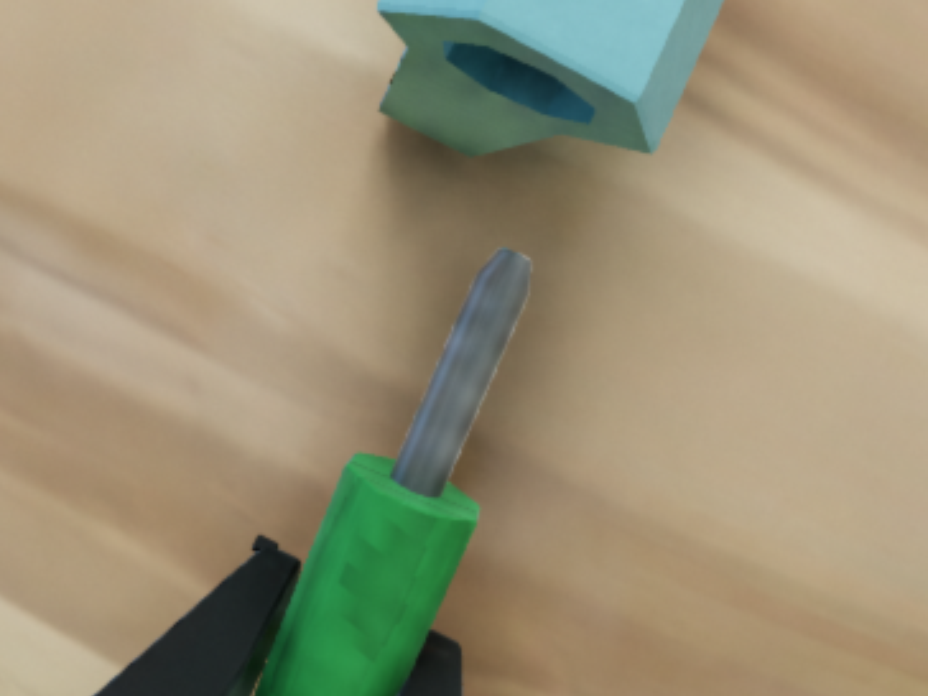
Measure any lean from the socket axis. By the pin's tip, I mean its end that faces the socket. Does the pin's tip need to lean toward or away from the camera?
It needs to lean away from the camera.
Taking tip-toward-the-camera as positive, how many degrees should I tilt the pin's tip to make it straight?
-7 degrees
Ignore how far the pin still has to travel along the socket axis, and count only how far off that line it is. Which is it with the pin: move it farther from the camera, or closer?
Move it closer to the camera, 7.4 mm.
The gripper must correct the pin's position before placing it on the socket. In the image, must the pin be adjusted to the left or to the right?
To the left
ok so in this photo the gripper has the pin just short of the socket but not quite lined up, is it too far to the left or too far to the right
too far to the right
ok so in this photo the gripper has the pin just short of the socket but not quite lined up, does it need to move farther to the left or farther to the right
farther to the left
